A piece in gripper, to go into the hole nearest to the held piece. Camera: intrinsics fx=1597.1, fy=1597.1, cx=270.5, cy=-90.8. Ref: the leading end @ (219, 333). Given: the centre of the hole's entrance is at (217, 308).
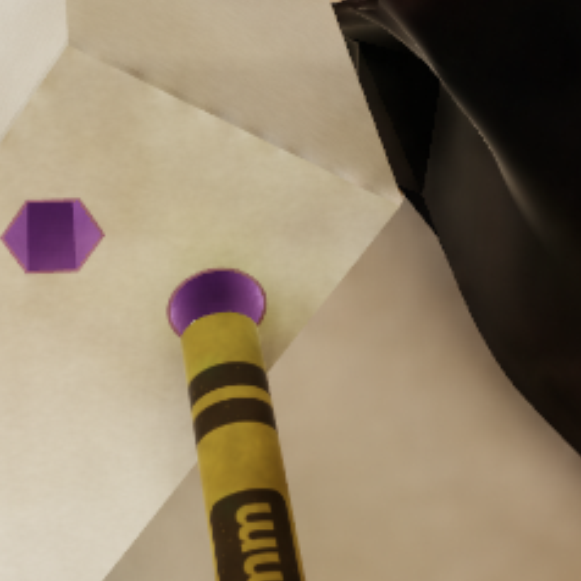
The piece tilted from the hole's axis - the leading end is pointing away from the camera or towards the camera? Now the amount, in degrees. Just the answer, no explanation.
towards, 15°
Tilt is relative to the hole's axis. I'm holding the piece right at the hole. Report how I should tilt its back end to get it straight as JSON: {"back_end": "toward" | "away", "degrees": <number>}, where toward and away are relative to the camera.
{"back_end": "toward", "degrees": 15}
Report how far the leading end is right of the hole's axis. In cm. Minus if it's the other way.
-0.02
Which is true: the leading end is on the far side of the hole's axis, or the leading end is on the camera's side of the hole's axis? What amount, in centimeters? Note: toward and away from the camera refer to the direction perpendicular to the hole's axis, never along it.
0.00 cm
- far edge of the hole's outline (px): (223, 343)
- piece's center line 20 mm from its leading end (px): (249, 513)
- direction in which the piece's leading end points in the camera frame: [-0.17, -0.65, 0.74]
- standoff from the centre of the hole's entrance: 0.39 cm
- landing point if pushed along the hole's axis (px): (214, 308)
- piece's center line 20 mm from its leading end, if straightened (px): (244, 478)
